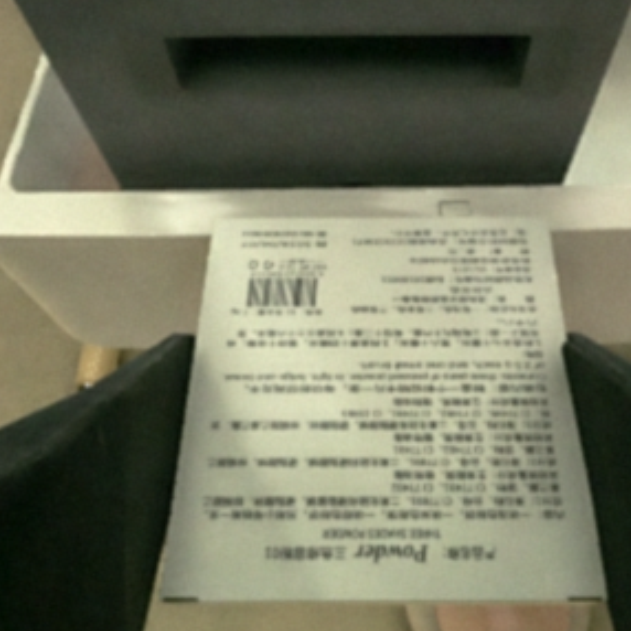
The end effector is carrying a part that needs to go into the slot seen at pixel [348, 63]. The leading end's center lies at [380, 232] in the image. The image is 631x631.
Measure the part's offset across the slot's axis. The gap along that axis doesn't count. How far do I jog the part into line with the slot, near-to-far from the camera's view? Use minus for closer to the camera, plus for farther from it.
-31.4 mm
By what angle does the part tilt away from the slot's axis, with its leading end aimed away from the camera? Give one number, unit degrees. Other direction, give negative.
-1
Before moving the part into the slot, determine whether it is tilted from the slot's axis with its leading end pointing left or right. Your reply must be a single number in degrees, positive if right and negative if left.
0
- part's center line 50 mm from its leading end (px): [381, 447]
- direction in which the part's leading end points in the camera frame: [0.00, -0.85, 0.53]
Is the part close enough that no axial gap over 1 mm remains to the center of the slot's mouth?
no
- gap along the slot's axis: 24.6 mm
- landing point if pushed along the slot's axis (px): [380, 151]
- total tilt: 1°
